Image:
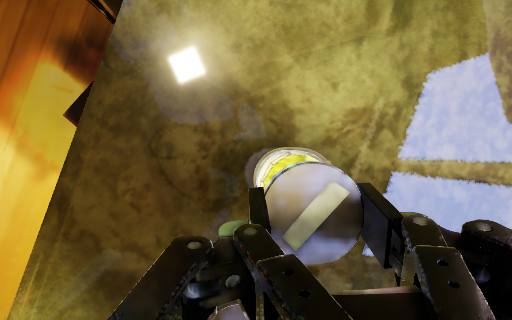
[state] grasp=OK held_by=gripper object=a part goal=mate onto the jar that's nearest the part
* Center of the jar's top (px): [302, 192]
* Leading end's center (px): [309, 209]
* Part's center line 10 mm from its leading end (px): [312, 212]
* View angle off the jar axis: 13°
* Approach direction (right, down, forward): [-0.07, -0.02, 1.00]
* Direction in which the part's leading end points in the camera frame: [-0.01, 0.01, 1.00]
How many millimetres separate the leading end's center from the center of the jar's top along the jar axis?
Can't tell exactly from nearly end-on: roughly 0 to 10 mm. A look from the side would help.
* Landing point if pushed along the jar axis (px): [307, 208]
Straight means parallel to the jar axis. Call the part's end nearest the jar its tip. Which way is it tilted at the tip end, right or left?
right
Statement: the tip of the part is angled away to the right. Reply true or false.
true
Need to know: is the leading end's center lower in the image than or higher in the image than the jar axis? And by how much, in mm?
Lower, 8 mm
